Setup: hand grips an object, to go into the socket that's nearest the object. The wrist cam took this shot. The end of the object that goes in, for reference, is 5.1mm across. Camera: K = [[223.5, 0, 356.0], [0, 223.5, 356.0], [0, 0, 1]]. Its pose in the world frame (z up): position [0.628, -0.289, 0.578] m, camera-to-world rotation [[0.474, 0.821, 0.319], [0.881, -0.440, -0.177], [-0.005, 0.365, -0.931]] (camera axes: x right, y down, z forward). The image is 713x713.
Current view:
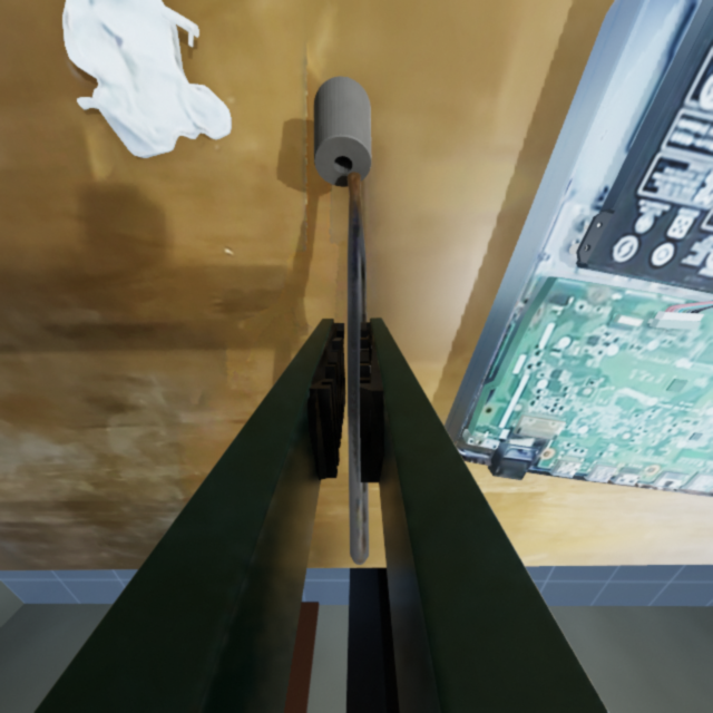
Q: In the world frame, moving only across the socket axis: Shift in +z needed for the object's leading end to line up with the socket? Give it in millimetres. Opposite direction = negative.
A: 2.2

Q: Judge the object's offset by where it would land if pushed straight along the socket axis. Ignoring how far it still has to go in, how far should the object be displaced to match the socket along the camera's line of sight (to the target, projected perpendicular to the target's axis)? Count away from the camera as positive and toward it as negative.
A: -2.2 mm

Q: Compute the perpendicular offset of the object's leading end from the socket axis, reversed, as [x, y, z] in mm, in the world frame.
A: [-2.6, -3.1, 2.2]

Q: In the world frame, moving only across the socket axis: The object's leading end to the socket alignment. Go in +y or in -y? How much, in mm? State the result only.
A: -y, 3.1 mm

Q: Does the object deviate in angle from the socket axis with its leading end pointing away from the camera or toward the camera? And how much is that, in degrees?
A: toward, 1°

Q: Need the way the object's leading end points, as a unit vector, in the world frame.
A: [-0.83, 0.43, -0.37]
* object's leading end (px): (354,177)
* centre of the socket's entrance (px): (343,164)
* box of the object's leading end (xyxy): [347, 171, 360, 183]
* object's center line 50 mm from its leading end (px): (355,310)
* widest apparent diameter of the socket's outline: 19 px
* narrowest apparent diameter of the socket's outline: 17 px
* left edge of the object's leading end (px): (347,177)
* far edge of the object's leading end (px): (353,183)
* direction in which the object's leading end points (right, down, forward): [-0.01, -1.00, 0.01]
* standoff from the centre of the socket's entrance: 2.8 mm
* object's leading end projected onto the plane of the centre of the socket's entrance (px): (353,170)
